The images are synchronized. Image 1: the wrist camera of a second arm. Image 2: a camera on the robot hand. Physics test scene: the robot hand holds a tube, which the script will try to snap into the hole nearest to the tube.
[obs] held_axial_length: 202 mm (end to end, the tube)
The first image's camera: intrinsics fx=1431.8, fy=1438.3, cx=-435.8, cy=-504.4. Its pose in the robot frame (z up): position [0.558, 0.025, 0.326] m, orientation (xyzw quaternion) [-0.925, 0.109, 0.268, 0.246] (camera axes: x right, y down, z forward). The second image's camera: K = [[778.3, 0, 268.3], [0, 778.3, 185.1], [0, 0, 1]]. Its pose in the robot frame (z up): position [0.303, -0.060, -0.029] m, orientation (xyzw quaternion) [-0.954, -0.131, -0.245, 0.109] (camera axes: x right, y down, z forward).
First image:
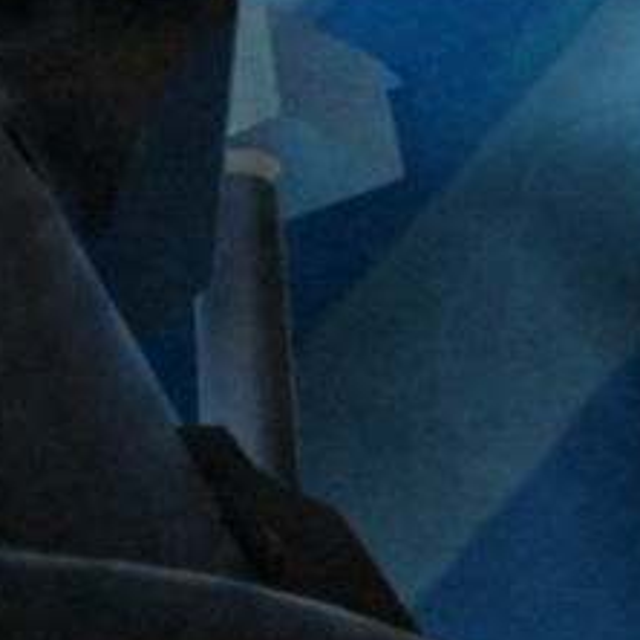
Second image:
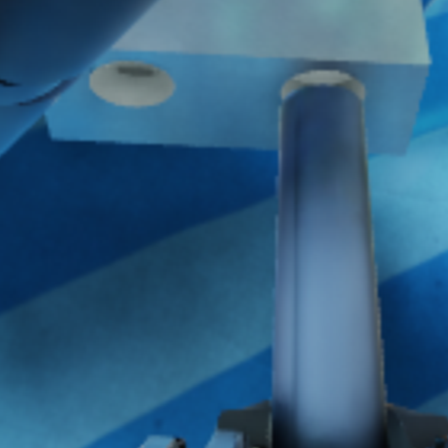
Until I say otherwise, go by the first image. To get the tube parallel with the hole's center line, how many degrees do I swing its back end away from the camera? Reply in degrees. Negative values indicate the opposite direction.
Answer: 3
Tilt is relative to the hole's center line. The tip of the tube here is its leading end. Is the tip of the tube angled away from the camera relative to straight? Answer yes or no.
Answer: yes
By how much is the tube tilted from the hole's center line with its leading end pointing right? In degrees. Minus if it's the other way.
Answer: 4
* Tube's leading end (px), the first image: x=235, y=193
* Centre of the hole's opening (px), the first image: x=234, y=171
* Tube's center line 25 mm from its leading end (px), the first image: x=239, y=263
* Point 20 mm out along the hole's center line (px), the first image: x=241, y=227
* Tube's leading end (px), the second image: x=321, y=107
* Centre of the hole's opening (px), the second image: x=322, y=93
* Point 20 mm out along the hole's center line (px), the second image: x=323, y=129
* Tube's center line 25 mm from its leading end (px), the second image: x=322, y=150
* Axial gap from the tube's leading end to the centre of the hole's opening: 8.2 mm
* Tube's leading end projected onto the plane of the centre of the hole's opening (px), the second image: x=321, y=93
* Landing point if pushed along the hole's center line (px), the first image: x=232, y=171
